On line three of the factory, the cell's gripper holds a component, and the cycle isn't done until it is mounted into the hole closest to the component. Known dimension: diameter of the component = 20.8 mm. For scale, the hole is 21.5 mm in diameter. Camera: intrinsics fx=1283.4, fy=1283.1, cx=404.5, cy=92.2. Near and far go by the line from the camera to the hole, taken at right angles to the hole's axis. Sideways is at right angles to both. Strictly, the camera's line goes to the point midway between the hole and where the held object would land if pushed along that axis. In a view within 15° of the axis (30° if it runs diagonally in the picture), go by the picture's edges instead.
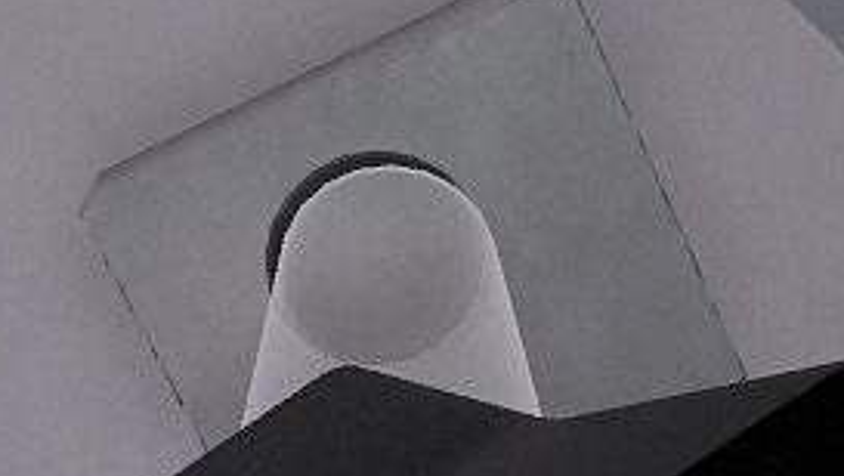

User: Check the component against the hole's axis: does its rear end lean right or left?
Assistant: left
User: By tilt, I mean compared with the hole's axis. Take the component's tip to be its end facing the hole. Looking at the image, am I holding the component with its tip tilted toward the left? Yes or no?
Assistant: No
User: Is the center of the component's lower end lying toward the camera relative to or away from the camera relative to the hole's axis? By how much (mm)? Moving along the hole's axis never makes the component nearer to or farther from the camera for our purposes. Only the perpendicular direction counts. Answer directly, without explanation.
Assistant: 1 mm away
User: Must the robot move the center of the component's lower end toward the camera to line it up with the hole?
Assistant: yes
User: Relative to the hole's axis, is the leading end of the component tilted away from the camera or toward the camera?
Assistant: toward
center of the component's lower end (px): [388, 266]
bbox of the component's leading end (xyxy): [281, 162, 495, 365]
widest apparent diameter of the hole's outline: 222 px
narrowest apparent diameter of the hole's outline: 211 px
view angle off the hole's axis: 15.8 degrees
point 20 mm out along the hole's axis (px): [400, 319]
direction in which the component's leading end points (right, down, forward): [-0.02, -0.21, 0.98]
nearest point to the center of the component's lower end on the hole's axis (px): [377, 264]
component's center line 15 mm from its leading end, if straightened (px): [408, 311]
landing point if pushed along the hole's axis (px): [386, 261]
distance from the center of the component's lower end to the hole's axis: 1 mm
